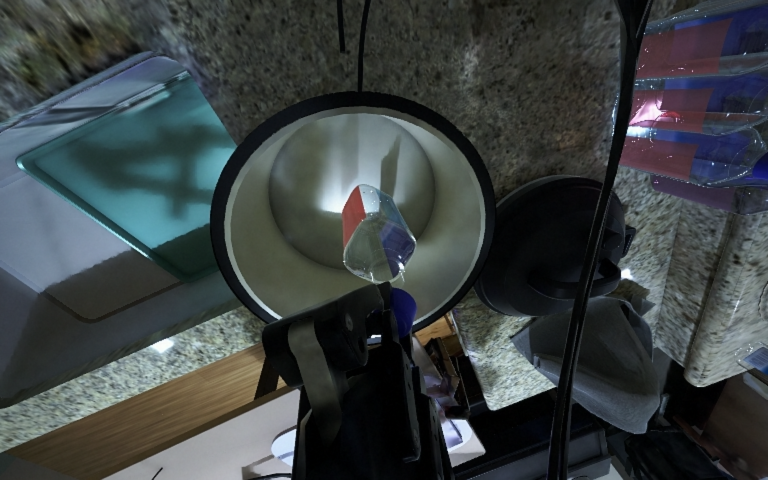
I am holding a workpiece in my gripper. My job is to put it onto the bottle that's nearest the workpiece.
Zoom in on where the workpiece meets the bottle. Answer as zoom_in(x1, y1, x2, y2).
zoom_in(340, 240, 440, 340)
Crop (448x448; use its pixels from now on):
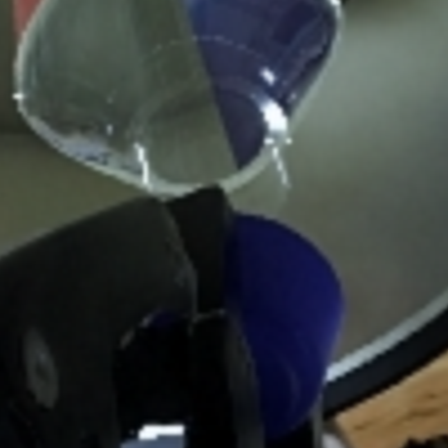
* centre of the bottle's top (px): (219, 192)
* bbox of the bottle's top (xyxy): [149, 133, 288, 248]
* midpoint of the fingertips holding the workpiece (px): (212, 308)
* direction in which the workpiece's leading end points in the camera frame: [0.27, -0.45, 0.85]
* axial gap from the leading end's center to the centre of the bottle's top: 25.7 mm
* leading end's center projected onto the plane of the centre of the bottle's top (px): (220, 193)
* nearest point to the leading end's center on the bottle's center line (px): (246, 289)
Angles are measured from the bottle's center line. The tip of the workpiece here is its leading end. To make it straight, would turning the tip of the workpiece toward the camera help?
Yes
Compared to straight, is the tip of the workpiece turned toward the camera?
No
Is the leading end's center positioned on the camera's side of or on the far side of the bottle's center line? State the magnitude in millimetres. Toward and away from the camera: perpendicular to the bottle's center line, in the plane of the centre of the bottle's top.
0.2 mm to the far side
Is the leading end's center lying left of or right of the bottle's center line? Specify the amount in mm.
0.1 mm right
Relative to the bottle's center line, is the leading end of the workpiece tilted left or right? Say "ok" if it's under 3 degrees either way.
right
